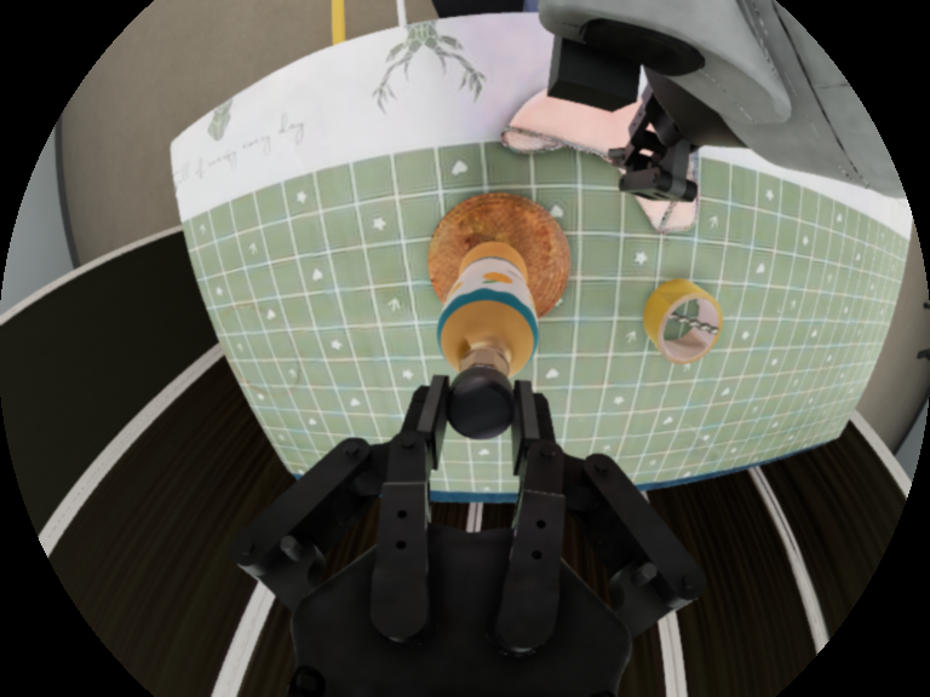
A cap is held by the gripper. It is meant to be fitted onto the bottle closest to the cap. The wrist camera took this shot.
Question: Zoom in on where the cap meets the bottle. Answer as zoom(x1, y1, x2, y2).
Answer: zoom(430, 310, 560, 440)
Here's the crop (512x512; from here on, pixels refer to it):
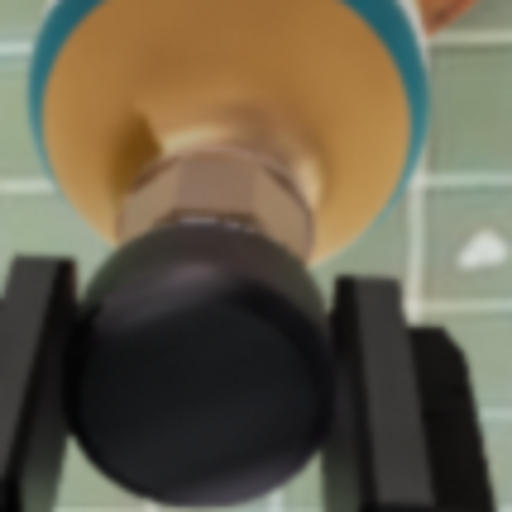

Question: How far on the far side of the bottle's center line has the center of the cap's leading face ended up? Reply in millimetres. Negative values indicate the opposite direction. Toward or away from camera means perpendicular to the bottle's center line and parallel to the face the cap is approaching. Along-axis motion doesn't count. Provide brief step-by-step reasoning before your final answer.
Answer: Leading end at (204,329), bottle at (210,288)
Gap along the axis ≈ 7.9 mm
Pushed straight on, it lands at (208,290)
Its miss has a component of 1.7 px further from the camera
Scale that way ≈ 6.51 px/mm
Offset = 1.7 / 6.51 = 0.3 mm
So: 0.3

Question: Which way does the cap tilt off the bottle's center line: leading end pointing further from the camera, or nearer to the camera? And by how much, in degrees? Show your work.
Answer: If it were straight, the cap would be seen about 38° from end-on
It's seen about 28° from end-on
Its rear end leans 38 - 28 = 10° nearer to the camera, so its leading end points further from the camera
So: 10° further

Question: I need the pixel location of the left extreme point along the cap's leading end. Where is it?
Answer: (79,316)

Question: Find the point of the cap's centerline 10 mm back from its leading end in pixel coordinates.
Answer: (200,370)

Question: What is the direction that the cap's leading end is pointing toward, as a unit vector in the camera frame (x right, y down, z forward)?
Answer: [0.09, -0.34, 0.94]

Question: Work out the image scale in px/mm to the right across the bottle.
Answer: 8.1

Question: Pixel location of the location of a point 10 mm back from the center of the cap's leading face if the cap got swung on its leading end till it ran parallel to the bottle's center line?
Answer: (198,383)
